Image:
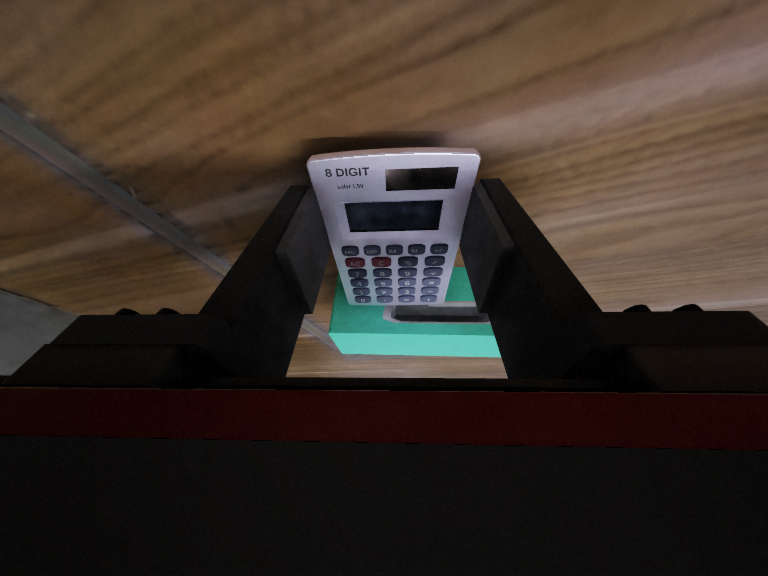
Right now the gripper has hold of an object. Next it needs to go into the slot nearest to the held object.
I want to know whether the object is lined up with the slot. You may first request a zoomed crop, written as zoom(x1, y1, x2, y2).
zoom(260, 60, 600, 400)
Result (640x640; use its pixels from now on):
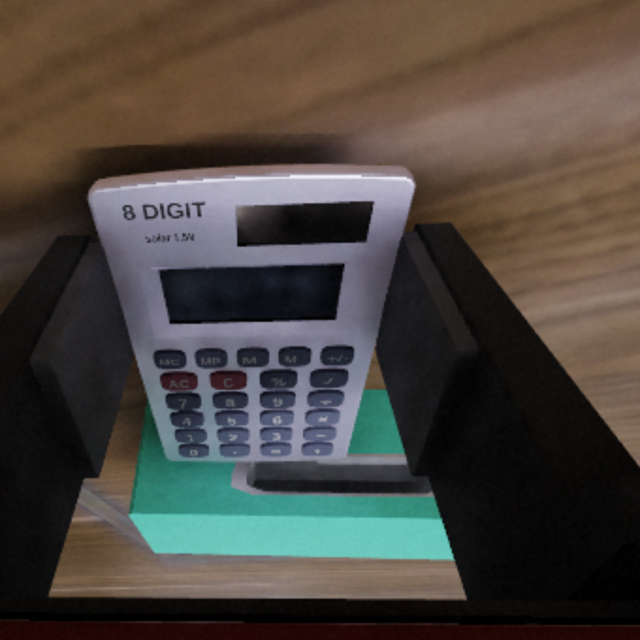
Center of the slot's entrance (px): [343, 474]
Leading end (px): [255, 454]
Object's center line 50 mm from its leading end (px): [252, 334]
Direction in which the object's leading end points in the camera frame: [0.05, 0.59, 0.81]
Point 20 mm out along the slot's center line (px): [352, 442]
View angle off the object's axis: 33°
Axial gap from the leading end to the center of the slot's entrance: 2 mm
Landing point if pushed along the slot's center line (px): [255, 457]
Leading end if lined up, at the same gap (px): [343, 471]
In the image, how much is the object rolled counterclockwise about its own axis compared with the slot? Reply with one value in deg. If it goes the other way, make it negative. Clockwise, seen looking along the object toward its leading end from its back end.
2
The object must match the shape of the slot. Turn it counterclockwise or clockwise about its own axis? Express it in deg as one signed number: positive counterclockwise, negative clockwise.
-2
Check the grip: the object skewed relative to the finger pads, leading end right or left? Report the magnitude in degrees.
0°
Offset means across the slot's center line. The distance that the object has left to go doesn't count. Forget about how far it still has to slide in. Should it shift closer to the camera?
Yes
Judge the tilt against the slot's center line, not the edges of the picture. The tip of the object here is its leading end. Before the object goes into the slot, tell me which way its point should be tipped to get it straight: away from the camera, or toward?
Away
